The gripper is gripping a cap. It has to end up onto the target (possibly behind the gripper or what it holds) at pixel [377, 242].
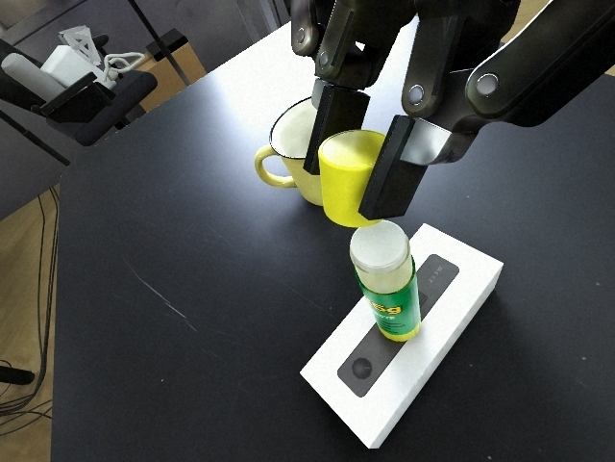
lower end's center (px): (356, 204)
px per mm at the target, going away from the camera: 1.9
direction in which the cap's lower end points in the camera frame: [0.12, 0.71, 0.69]
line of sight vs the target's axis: 32°
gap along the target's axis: 0.0090 m
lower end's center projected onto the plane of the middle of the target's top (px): (360, 215)
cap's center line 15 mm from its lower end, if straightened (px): (350, 182)

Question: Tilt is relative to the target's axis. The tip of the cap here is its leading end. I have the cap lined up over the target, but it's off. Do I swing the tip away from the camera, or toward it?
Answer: Away from the camera.

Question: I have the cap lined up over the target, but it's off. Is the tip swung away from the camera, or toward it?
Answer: Toward the camera.

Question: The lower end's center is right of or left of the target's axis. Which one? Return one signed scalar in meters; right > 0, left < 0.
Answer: -0.0039

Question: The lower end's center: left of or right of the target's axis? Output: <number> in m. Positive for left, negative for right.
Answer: 0.0039

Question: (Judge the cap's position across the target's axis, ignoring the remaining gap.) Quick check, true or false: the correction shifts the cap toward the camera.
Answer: True

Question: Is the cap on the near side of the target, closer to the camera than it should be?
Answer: No

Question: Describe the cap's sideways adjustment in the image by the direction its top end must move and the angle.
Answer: Left, 13°

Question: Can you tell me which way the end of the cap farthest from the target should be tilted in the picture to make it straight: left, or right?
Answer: Left
